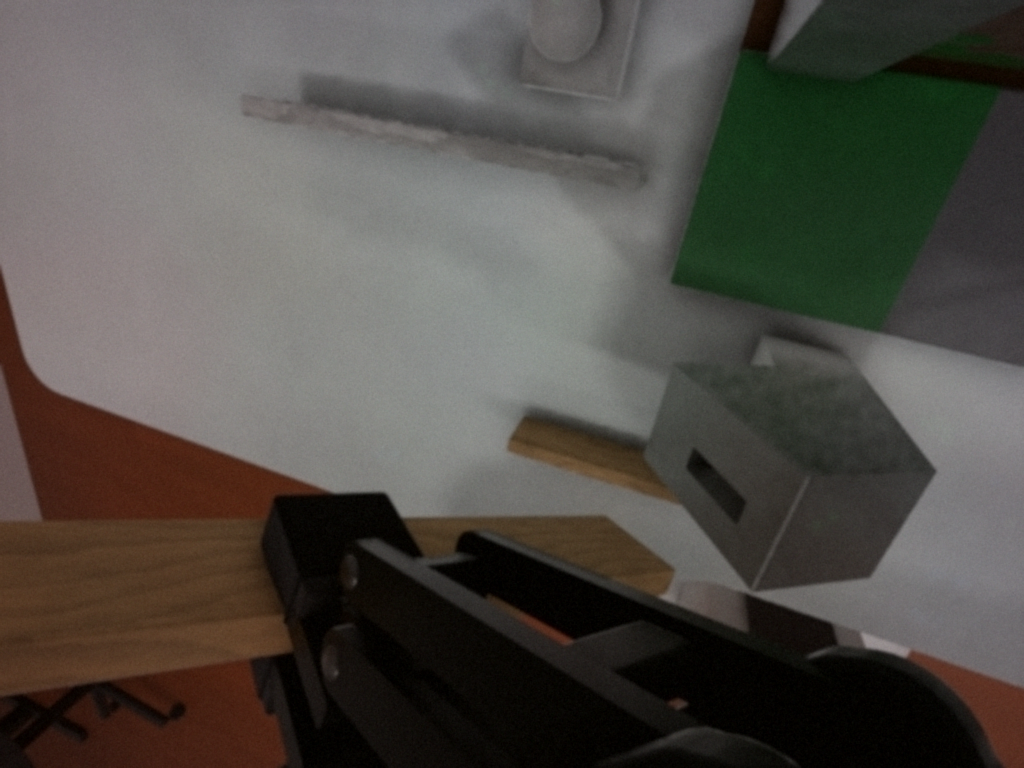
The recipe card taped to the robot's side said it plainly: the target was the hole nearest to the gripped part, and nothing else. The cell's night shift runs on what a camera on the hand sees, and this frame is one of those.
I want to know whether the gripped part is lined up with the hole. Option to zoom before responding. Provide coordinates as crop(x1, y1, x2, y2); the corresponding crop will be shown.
crop(540, 328, 980, 768)
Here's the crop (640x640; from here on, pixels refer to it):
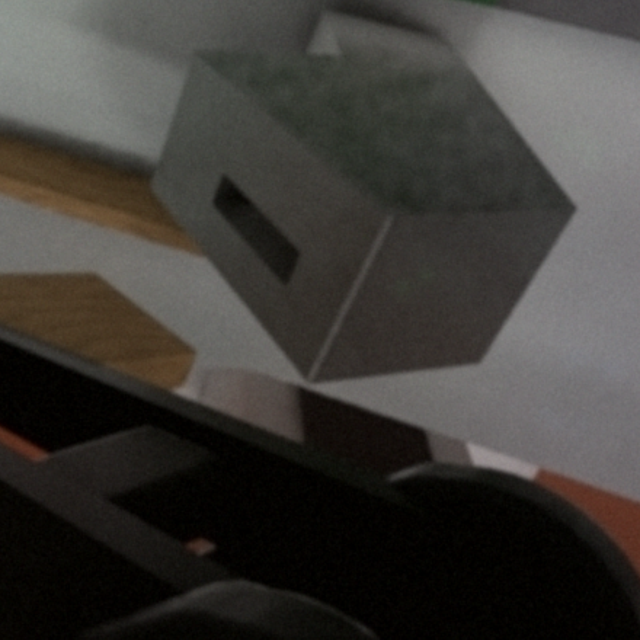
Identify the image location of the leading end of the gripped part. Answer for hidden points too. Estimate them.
(136, 326)
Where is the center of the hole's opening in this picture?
(252, 226)
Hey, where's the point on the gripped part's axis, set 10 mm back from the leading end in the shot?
(95, 329)
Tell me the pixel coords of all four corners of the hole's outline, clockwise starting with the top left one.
(223, 171), (301, 252), (286, 287), (211, 203)
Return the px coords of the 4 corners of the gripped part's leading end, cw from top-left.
(95, 270), (200, 351), (184, 390), (82, 305)
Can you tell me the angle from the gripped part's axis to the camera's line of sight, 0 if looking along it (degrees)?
40
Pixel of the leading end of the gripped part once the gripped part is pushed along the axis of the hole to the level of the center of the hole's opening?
(286, 313)
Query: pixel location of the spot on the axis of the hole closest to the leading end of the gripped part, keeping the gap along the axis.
(110, 232)
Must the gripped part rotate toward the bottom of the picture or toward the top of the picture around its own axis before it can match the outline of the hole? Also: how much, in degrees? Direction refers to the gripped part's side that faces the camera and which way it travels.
10° down
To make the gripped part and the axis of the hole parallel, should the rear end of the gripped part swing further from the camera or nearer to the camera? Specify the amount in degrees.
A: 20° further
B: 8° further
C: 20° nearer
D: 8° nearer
A
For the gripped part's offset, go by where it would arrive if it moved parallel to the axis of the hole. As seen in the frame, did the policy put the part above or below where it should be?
Below
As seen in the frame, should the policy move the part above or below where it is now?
Above
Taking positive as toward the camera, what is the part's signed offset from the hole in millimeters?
+5.4 mm
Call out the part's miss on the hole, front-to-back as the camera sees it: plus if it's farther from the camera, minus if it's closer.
-5.4 mm
